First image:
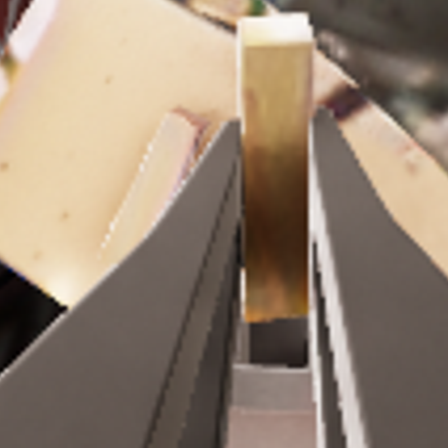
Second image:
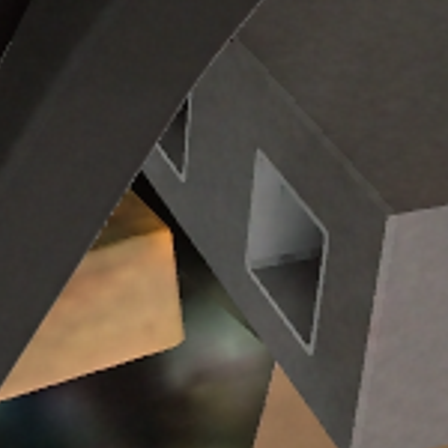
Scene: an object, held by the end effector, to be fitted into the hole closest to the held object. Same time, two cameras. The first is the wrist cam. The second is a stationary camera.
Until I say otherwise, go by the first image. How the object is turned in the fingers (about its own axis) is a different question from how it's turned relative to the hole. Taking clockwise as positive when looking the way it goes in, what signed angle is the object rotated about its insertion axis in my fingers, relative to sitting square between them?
-6°
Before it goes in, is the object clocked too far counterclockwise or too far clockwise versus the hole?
counterclockwise
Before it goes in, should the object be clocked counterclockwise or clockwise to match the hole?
clockwise
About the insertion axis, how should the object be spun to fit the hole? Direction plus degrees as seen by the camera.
CW 10°
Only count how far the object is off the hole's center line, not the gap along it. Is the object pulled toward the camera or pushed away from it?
pulled
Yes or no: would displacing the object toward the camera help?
No
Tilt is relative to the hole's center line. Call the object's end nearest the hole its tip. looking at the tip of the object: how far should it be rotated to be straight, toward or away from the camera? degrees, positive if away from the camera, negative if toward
+6°
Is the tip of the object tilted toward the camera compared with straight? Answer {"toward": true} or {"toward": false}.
{"toward": true}
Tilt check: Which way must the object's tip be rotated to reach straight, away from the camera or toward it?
The tip must be rotated 6° away from the camera.
